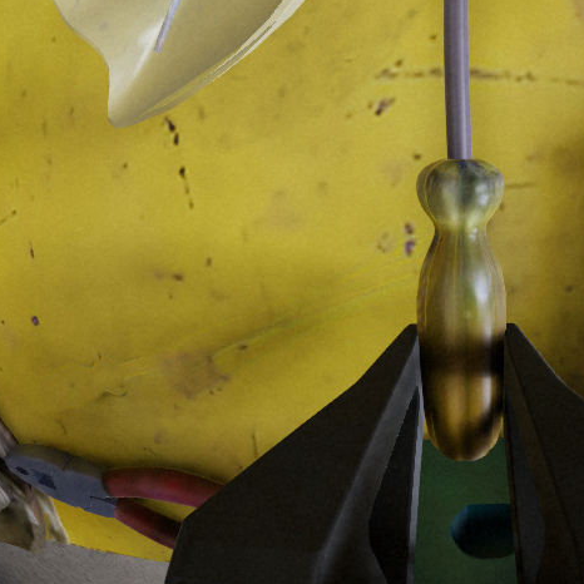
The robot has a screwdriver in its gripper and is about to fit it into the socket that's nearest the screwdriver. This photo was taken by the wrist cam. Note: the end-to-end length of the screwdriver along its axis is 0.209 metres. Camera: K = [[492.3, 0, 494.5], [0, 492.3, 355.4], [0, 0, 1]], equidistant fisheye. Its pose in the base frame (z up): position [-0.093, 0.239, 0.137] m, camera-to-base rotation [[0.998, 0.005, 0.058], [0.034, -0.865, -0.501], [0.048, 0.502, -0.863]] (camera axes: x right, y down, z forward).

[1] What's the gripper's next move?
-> Tilt the screwdriver's tail end 4.0° to the near side, pivoting on its leading end. Move the screwdriver 5.6 mm right and 2.8 mm to the near side. Then guide it straight in.

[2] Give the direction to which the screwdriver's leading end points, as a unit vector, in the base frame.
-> [0.04, -1.00, 0.07]

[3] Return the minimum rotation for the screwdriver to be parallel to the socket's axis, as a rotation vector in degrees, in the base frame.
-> [4, 0, 0]

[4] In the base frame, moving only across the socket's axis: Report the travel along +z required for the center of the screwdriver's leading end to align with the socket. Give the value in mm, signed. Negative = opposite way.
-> 2.8

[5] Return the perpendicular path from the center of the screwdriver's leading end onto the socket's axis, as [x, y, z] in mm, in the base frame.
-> [5.6, 0.2, 2.8]
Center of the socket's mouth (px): (489, 528)
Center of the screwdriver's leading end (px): (465, 449)
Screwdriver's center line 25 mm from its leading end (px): (461, 363)
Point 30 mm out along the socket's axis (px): (487, 453)
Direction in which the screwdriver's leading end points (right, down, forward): [0.01, 0.90, 0.44]
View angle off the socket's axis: 39.7°
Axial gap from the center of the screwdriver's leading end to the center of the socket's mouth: 29.0 mm
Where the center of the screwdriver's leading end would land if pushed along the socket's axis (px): (469, 521)
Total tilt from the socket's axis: 4.0°
